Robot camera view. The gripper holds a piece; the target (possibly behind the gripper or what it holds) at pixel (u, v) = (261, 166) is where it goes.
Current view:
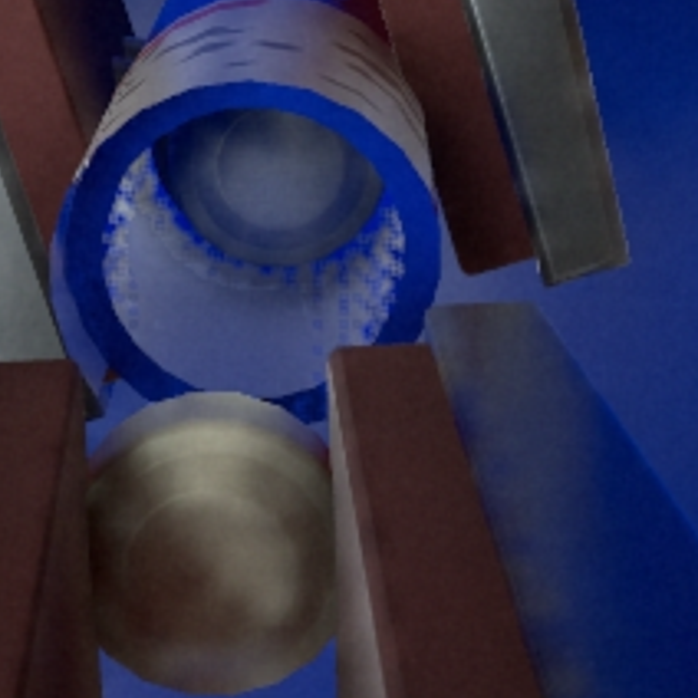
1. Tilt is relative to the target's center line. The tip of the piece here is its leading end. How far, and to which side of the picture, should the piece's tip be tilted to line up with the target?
4° to the right
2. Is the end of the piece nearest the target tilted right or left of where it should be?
left
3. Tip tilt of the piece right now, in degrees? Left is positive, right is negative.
+4°
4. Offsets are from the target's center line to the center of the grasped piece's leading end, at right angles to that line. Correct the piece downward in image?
No
